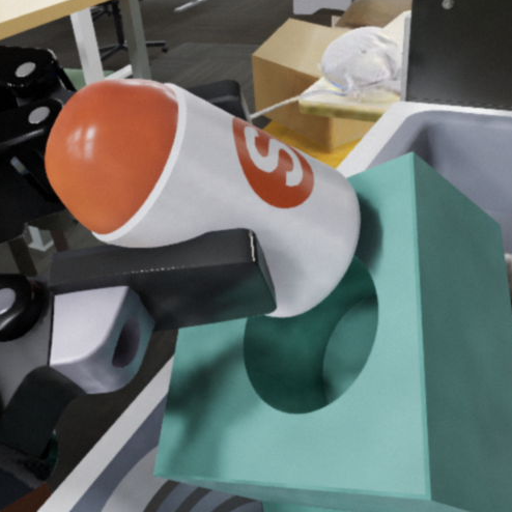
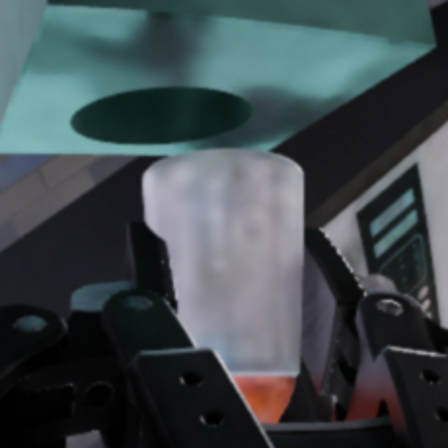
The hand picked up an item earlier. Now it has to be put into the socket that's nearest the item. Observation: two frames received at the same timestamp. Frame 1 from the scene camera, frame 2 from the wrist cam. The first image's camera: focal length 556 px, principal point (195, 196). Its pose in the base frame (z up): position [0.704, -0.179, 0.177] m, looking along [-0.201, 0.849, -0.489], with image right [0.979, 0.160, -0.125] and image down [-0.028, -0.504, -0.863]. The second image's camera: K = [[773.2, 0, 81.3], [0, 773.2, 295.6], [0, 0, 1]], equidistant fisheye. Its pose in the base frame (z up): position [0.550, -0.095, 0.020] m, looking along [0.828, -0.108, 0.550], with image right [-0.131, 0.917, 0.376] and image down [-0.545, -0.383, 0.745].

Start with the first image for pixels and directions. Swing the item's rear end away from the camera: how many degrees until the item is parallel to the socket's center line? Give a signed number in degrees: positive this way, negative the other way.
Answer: 1
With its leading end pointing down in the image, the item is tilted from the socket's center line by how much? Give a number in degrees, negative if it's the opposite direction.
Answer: -4
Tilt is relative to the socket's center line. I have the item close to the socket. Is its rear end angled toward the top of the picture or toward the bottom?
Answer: Bottom
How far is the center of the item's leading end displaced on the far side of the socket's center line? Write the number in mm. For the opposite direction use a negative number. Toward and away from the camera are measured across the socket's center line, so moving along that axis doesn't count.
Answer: 4
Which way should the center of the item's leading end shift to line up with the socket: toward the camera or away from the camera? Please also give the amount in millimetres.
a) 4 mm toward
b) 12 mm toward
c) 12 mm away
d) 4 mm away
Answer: a
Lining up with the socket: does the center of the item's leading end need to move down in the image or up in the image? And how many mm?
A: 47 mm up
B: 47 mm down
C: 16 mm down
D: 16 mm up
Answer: C
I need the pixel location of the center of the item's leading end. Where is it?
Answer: (298, 241)
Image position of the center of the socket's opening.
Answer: (303, 324)
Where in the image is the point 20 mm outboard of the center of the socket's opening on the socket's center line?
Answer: (240, 293)
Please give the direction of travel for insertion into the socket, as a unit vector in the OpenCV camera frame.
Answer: [0.75, 0.43, 0.50]
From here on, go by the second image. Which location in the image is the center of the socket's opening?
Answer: (161, 119)
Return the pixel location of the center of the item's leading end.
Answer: (222, 170)
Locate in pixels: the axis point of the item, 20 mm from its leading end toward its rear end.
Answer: (225, 258)
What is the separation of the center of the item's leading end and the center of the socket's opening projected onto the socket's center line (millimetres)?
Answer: 10 mm
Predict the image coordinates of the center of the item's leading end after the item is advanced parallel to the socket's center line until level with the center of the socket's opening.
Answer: (218, 129)
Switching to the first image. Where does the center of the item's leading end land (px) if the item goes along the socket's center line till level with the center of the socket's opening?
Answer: (325, 257)
